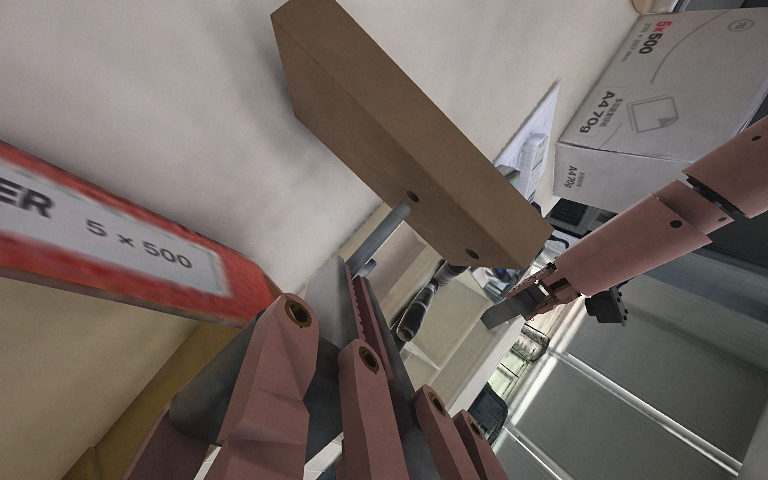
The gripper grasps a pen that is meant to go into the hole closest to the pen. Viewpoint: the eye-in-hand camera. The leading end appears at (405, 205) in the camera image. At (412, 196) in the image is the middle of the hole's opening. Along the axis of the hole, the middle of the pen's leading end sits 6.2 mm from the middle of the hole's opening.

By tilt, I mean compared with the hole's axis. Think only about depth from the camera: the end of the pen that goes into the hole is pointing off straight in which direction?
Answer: Toward the camera
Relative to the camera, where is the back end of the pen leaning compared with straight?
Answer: Away from the camera
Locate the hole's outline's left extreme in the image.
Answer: (406, 190)
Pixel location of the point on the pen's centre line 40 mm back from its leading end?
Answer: (352, 266)
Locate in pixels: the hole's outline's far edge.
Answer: (410, 198)
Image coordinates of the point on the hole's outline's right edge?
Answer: (419, 202)
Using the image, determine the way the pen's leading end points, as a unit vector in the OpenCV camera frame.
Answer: [0.66, -0.75, 0.11]
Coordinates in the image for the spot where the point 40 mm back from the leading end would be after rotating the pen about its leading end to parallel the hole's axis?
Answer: (351, 266)
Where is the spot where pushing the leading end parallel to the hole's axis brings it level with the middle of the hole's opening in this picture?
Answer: (413, 196)
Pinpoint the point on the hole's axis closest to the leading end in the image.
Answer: (405, 205)
